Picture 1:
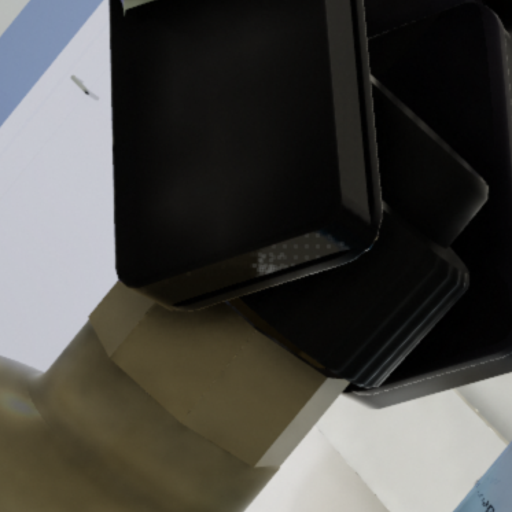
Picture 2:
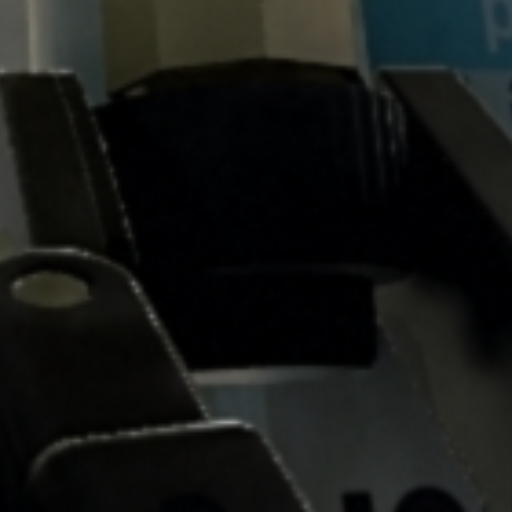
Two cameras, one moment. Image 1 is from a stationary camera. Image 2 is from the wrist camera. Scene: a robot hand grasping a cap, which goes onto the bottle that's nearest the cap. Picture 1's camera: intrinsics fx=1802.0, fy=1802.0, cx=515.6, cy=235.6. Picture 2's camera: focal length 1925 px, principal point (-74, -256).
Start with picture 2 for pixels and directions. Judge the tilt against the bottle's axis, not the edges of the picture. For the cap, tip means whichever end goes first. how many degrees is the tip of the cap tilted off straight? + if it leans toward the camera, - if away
+3°
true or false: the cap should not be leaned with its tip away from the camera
false
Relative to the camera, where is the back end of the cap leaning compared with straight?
Away from the camera
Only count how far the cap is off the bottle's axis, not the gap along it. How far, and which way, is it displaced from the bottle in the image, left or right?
0.7 mm left
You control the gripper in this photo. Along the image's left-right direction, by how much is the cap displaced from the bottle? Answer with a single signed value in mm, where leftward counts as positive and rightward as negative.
+0.7 mm
